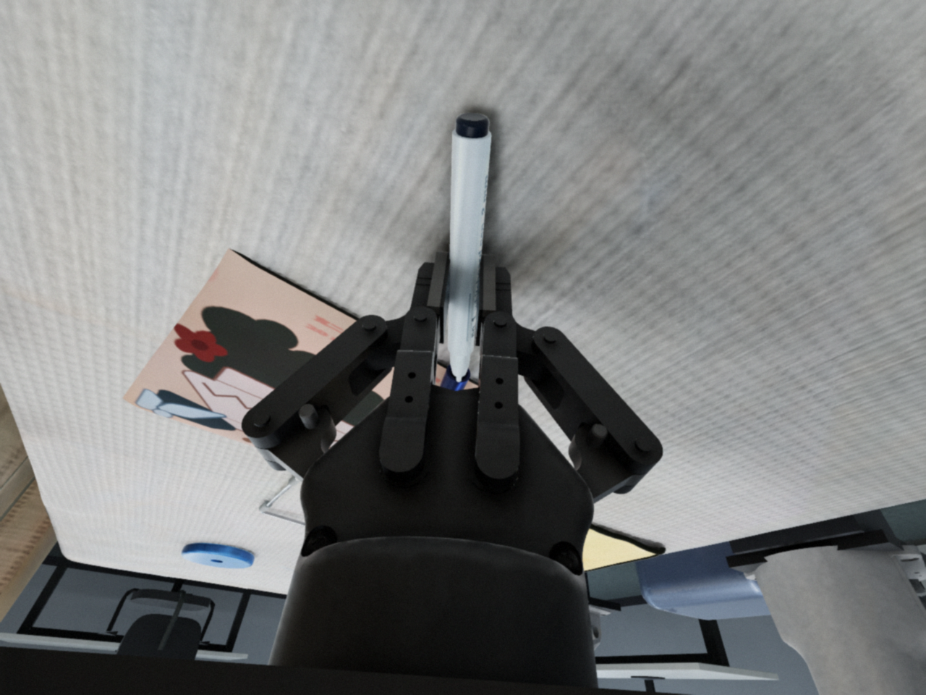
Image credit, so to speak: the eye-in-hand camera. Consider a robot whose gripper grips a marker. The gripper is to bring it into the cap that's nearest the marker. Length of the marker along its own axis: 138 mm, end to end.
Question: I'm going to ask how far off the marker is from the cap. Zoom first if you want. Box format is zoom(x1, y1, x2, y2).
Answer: zoom(420, 320, 520, 420)
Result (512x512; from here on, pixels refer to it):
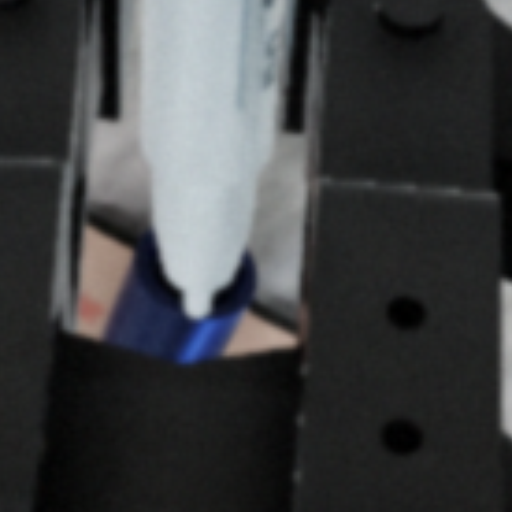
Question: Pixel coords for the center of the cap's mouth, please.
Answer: (197, 266)
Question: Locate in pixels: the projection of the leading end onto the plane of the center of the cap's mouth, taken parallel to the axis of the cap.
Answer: (190, 323)
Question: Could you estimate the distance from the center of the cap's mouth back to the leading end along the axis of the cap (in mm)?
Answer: 3.1 mm
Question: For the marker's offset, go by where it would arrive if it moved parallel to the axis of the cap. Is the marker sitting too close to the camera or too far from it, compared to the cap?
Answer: Too close
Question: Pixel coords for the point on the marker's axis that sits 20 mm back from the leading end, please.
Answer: (204, 184)
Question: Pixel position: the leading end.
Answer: (197, 308)
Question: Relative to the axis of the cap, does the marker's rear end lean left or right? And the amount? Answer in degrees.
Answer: Left, 14 degrees
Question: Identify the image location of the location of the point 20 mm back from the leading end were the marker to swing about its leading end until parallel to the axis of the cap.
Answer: (247, 199)
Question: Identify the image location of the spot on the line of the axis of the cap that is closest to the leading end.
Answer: (204, 250)
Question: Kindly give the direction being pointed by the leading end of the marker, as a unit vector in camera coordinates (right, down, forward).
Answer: [-0.04, 0.71, 0.71]
